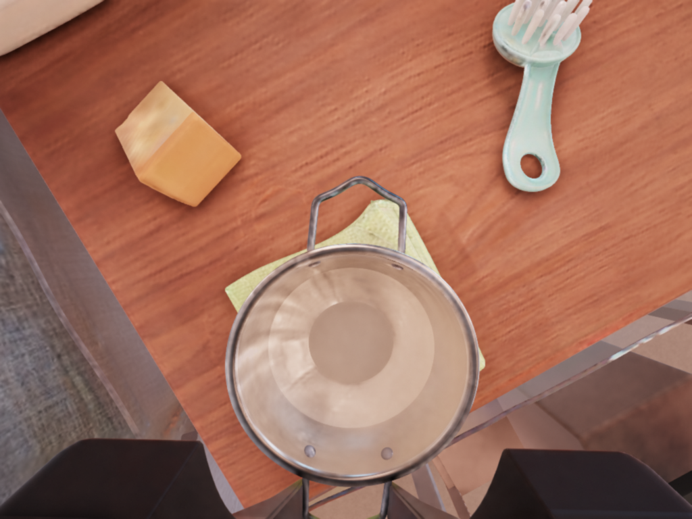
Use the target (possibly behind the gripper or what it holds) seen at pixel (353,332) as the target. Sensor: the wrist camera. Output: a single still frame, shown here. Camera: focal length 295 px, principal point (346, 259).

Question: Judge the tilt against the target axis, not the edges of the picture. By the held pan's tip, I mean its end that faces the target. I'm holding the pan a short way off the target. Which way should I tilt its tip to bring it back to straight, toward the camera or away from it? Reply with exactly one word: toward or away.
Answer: away
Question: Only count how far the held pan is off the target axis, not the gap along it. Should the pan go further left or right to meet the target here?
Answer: right
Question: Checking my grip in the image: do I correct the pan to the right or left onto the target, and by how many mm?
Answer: Right, 1 mm
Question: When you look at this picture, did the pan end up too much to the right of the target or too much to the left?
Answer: left
